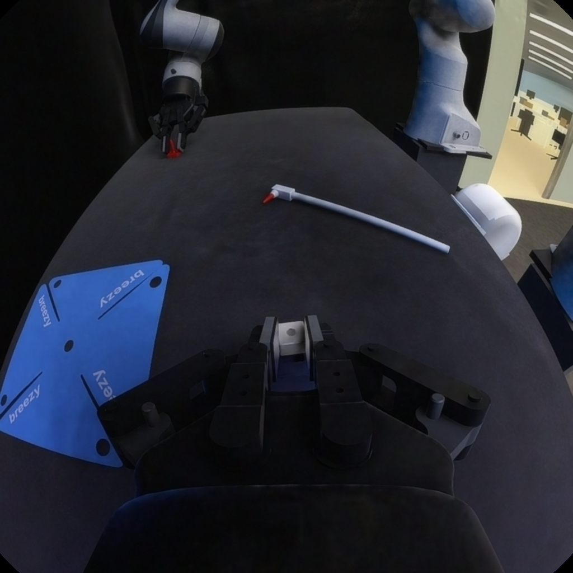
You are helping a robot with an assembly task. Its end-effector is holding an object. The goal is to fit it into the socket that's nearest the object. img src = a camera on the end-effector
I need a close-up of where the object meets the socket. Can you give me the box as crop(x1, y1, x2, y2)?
crop(260, 310, 360, 410)
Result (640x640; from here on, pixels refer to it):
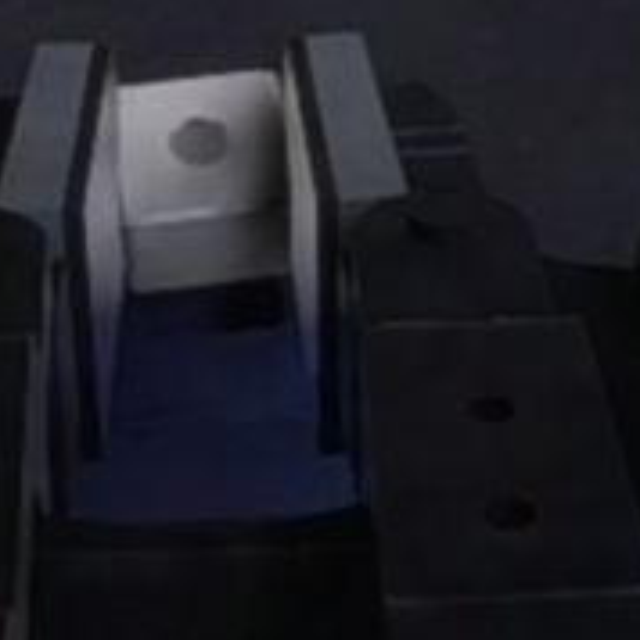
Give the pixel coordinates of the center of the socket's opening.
(191, 253)
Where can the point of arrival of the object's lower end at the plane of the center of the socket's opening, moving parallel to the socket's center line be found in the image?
(205, 228)
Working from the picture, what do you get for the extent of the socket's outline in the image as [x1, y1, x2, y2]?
[101, 171, 287, 337]
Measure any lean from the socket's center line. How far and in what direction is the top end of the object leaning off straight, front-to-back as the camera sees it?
8° away from the camera
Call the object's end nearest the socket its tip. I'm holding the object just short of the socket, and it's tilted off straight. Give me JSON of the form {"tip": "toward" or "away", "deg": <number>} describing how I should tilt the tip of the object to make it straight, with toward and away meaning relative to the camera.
{"tip": "away", "deg": 8}
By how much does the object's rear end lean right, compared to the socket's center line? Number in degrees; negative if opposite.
0
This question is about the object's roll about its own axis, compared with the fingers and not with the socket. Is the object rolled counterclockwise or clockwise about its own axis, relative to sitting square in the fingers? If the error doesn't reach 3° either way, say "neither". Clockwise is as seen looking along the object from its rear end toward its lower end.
Counterclockwise
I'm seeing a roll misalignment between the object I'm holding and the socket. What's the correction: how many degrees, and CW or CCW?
5° CW
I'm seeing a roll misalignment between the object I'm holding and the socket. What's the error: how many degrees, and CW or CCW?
5° CCW
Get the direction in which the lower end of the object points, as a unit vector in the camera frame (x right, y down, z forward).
[0.06, 0.75, 0.66]
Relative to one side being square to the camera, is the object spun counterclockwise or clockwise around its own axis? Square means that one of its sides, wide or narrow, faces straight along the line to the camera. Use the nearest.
Counterclockwise
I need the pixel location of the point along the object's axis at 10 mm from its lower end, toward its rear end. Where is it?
(200, 154)
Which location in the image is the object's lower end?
(205, 217)
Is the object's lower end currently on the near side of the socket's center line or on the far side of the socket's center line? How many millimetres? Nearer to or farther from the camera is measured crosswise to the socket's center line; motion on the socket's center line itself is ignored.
Far side, 3 mm
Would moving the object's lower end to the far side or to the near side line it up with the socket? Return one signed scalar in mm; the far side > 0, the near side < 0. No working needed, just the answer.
-3
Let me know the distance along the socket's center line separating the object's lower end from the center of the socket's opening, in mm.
2 mm
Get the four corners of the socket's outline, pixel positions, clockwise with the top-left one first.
(101, 181), (274, 171), (287, 327), (104, 337)
